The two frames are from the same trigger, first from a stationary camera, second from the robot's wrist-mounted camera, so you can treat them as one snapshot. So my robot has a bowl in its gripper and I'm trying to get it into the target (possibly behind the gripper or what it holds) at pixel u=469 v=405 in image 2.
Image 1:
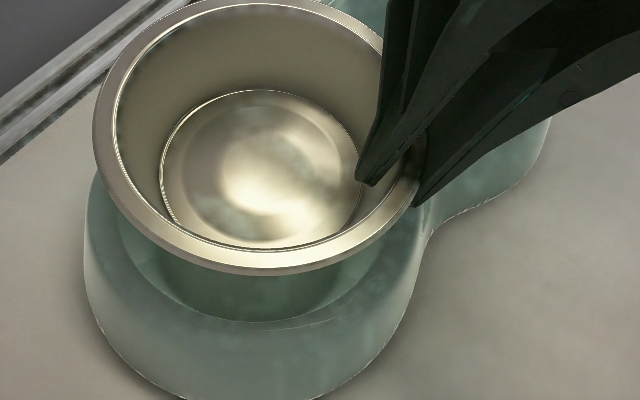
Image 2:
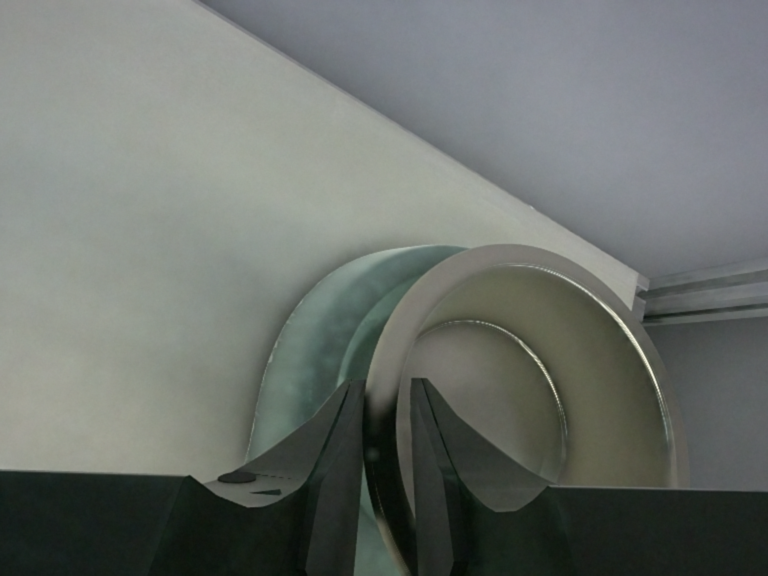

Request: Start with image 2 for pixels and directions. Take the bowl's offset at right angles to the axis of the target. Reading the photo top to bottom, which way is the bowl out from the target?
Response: Toward the bottom

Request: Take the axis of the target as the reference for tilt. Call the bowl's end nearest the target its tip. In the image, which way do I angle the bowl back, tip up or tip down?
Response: Tip up

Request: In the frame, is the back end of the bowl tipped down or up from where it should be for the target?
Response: up
